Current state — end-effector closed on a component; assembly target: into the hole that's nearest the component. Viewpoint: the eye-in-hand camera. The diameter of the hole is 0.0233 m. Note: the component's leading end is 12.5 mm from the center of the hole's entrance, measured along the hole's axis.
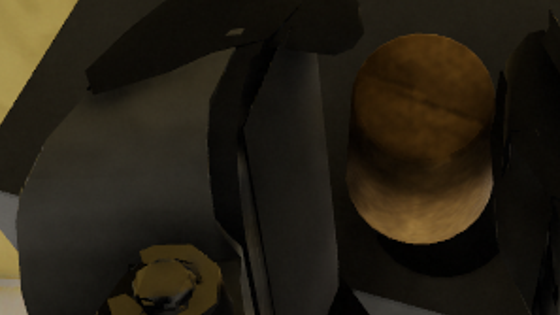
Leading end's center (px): (419, 172)
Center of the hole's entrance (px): (441, 209)
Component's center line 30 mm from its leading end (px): (423, 97)
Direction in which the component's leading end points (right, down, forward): [0.00, 0.41, 0.91]
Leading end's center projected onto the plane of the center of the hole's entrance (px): (418, 209)
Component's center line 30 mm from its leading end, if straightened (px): (422, 58)
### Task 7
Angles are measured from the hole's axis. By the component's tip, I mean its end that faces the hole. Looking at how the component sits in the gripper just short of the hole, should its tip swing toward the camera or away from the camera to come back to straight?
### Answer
Its tip should swing 11° toward the camera.
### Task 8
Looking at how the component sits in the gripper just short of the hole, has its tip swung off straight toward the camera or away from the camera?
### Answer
Its tip has swung 11° away from the camera.
